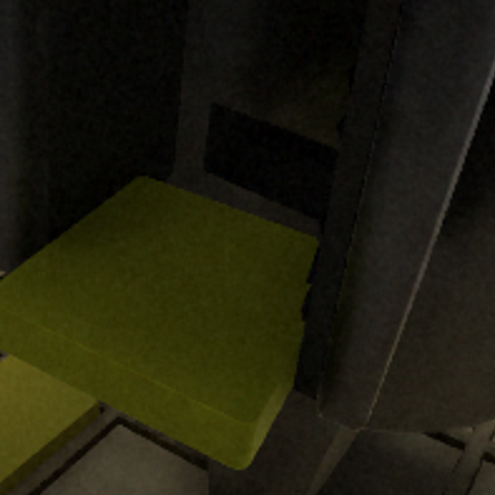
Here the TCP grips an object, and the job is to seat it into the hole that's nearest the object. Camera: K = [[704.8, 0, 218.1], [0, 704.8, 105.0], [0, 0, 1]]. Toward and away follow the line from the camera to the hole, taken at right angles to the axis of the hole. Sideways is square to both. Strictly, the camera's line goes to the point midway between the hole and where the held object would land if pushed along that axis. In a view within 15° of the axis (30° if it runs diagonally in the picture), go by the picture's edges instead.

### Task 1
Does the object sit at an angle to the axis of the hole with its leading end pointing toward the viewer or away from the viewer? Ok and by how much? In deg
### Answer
away, 4°
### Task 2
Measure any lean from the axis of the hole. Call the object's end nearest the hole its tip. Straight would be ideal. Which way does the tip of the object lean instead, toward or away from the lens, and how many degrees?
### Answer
Away from the lens, 4°
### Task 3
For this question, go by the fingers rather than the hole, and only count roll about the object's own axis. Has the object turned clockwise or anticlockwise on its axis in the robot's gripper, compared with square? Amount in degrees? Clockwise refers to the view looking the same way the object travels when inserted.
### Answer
0°
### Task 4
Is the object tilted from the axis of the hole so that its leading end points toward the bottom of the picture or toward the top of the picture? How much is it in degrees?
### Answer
up, 8°
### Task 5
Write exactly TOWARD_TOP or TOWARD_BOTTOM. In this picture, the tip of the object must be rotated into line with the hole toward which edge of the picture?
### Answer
TOWARD_BOTTOM
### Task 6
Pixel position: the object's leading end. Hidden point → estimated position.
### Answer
(238, 228)
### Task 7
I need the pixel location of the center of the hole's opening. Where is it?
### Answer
(304, 176)
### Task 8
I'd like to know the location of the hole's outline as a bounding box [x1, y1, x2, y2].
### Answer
[202, 101, 431, 261]
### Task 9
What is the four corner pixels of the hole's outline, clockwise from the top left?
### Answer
(211, 101), (431, 184), (411, 261), (202, 170)
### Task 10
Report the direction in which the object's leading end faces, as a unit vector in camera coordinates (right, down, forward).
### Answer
[0.44, -0.32, 0.84]
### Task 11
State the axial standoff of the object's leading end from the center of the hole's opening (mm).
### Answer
15.8 mm
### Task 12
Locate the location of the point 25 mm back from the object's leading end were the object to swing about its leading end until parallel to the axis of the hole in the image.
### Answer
(65, 349)
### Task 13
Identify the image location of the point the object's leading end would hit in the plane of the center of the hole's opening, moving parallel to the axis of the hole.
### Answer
(307, 180)
